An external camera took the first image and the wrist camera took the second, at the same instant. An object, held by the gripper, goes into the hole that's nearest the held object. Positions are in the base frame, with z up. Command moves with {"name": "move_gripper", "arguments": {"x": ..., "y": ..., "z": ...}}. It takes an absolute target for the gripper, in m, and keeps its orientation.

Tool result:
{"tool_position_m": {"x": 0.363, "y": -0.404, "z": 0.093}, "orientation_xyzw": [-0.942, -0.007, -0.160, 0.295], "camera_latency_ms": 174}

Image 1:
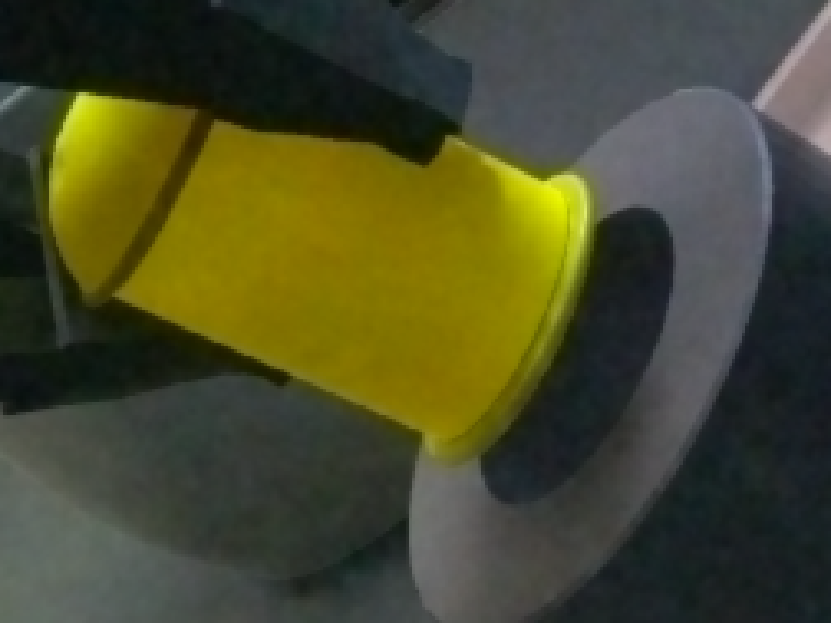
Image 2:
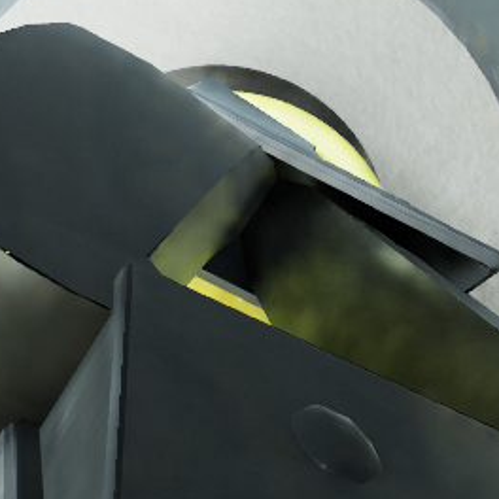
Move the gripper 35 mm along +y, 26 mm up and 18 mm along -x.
{"name": "move_gripper", "arguments": {"x": 0.345, "y": -0.369, "z": 0.119}}
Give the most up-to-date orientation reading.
[-0.942, -0.007, -0.160, 0.295]
